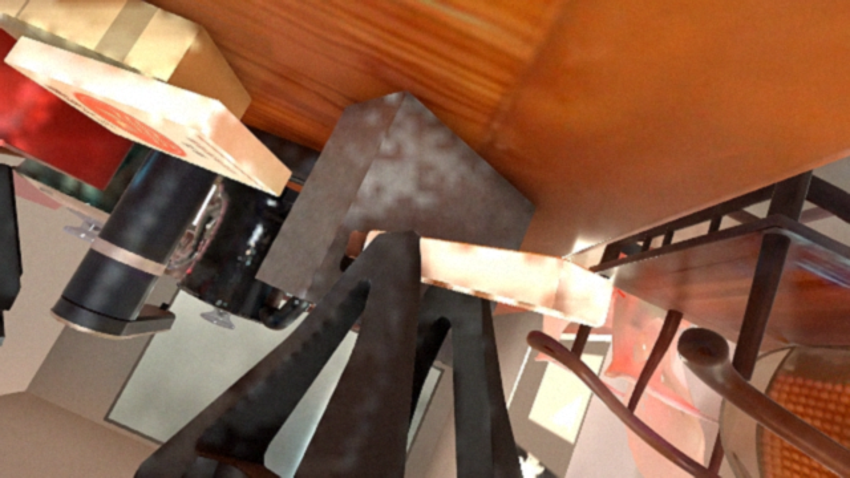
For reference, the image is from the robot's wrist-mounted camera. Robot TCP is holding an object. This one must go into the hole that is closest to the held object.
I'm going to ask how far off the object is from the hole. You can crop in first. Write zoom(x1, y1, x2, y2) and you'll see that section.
zoom(230, 120, 520, 410)
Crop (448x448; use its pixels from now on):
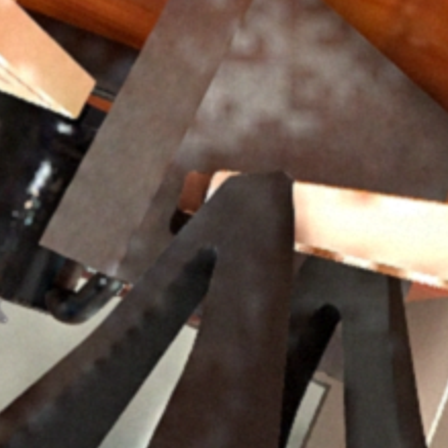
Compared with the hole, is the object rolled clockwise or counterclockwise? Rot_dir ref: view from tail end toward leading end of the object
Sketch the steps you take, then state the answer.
Across its leading end, its midline runs from x=211, y=225 to x=225, y=178
Matched to the hole, that would run from x=207, y=223 to x=228, y=180
So it's rolled about 10° counterclockwise
So: counterclockwise
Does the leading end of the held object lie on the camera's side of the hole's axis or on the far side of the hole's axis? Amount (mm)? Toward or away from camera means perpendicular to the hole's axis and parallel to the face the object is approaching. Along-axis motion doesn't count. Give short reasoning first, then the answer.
Leading end at x=218, y=201, hole at x=226, y=224
Gap along the axis ≈ 3.9 mm
Pushed straight in, it lands at x=207, y=199
Its miss has a component of 23.4 px towards the camera
Scale that way ≈ 4.22 px/mm
Offset = 23.4 / 4.22 = 5.5 mm
So: 5.5 mm to the camera's side
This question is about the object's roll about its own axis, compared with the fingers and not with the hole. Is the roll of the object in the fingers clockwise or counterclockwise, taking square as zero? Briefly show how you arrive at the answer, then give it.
Across its leading end, its midline runs from x=211, y=225 to x=225, y=178
Square in the fingers, that would run from x=207, y=223 to x=229, y=180
So it's rolled about 11° counterclockwise
So: counterclockwise
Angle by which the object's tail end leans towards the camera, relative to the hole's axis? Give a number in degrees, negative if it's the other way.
-1
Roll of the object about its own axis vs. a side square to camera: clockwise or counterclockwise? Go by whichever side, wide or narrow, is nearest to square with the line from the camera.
clockwise
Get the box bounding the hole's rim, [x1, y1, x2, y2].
[165, 167, 280, 277]
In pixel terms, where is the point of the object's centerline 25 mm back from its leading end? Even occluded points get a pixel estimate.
x=299, y=218
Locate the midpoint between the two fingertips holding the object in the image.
x=313, y=203
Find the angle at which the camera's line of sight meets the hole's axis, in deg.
33
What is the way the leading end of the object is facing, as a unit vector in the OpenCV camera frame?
[-0.63, -0.09, 0.77]
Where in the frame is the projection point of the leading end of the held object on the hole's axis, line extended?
x=236, y=226
